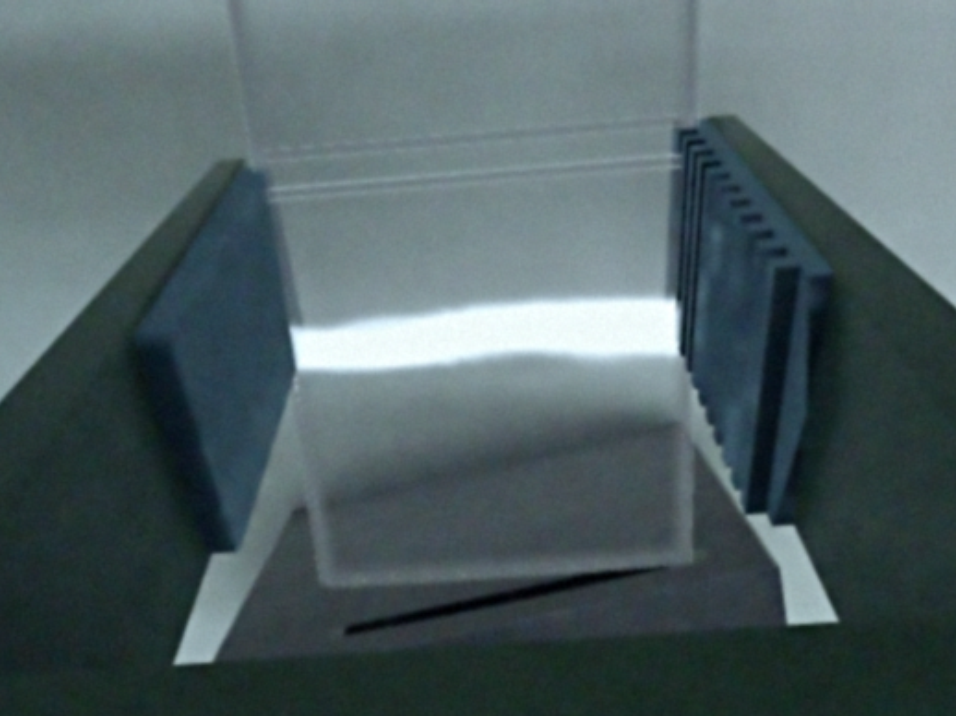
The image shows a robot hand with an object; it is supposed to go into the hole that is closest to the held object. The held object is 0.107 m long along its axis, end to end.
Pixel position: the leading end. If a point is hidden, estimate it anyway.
[504, 575]
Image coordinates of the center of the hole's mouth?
[513, 595]
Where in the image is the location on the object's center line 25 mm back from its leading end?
[491, 401]
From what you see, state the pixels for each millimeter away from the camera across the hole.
3.1
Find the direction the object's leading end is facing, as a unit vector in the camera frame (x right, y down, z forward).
[0.08, 0.91, 0.42]
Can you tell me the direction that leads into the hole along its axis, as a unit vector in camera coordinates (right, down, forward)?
[0.24, 0.89, 0.39]
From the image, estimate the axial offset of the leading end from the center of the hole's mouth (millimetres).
6.8 mm
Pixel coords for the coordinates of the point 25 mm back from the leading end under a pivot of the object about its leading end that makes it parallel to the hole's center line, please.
[459, 405]
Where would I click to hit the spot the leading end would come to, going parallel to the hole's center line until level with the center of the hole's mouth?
[515, 617]
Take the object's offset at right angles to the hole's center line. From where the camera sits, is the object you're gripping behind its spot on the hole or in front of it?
In front
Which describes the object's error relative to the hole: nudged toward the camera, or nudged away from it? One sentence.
It's nudged toward the camera.
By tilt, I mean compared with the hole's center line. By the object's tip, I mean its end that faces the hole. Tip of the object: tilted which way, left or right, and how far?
9° to the left
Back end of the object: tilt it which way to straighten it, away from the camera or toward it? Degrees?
Away from the camera, 2°
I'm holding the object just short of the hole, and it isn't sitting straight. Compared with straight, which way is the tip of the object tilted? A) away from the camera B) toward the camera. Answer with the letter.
A
